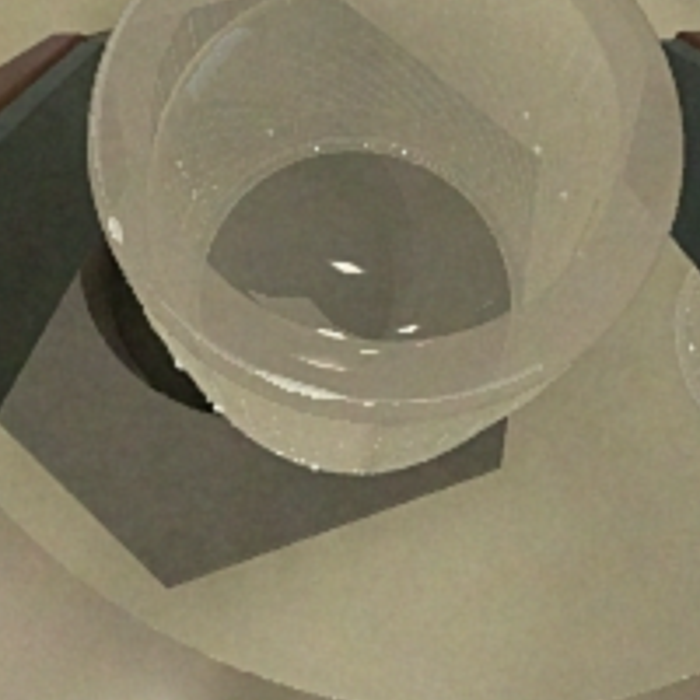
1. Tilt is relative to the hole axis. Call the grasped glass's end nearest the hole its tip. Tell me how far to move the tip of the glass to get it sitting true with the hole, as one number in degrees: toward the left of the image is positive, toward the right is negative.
3°
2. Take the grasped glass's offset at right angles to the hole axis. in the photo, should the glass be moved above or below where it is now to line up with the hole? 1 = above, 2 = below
1
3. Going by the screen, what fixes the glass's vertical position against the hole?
Bring it higher
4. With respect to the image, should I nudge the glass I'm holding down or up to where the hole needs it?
up
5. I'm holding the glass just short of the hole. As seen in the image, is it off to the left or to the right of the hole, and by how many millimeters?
To the right, 25.3 mm
